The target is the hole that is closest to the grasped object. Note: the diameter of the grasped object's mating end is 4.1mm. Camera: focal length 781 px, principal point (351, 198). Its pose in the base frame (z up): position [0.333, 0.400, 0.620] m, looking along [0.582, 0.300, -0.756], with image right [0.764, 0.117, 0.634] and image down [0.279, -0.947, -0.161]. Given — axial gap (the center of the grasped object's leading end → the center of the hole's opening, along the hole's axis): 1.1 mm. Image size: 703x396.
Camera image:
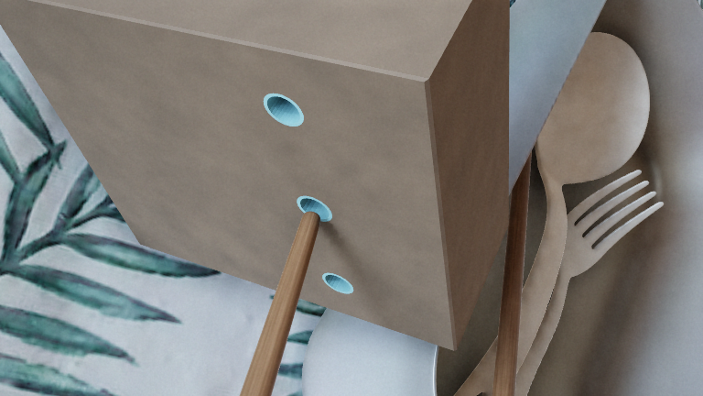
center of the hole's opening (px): (314, 208)
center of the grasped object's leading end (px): (312, 214)
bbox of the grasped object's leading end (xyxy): [303, 208, 322, 220]
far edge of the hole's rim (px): (310, 215)
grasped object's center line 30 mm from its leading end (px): (269, 353)
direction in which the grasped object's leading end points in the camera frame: [0.21, -0.75, 0.62]
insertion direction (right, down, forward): [0.42, -0.75, 0.51]
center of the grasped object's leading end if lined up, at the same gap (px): (311, 213)
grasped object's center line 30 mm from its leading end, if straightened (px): (234, 348)
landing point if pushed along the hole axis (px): (315, 210)
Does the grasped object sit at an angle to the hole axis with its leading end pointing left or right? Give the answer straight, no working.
left
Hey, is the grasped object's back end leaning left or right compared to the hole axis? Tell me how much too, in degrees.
right, 10°
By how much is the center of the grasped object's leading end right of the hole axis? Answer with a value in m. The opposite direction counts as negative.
0.0003
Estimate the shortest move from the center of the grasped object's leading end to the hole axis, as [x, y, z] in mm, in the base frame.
[-0.4, 0.2, 0.2]
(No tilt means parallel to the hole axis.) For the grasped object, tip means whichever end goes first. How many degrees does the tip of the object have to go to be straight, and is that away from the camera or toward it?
9°, toward the camera
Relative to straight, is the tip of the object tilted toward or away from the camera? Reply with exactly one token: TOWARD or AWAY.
AWAY
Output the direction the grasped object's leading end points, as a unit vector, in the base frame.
[0.32, 0.92, -0.22]
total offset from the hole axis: 0.0005 m
